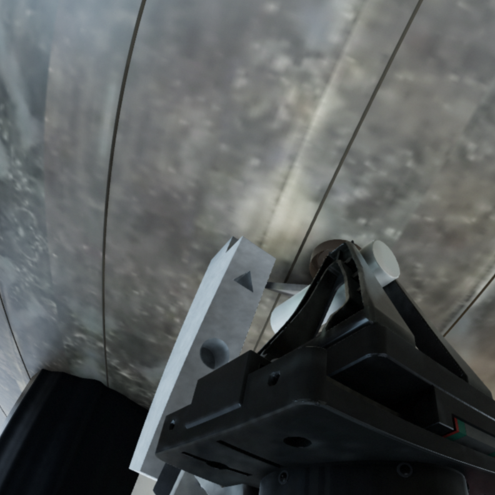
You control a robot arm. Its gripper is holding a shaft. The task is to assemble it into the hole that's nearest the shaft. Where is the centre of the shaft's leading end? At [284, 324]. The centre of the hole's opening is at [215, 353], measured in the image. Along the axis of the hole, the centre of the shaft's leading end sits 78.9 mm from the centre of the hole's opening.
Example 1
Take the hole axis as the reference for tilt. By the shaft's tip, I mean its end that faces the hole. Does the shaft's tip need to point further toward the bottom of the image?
No
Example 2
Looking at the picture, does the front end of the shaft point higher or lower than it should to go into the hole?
lower
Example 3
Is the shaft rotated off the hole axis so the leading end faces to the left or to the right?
left
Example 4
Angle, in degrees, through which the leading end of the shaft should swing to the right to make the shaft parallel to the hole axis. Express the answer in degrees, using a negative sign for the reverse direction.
9
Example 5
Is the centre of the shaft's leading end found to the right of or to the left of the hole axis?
right
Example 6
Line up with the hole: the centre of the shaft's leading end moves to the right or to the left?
left
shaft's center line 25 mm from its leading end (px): [319, 303]
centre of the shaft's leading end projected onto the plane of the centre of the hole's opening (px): [223, 358]
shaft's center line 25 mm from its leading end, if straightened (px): [312, 308]
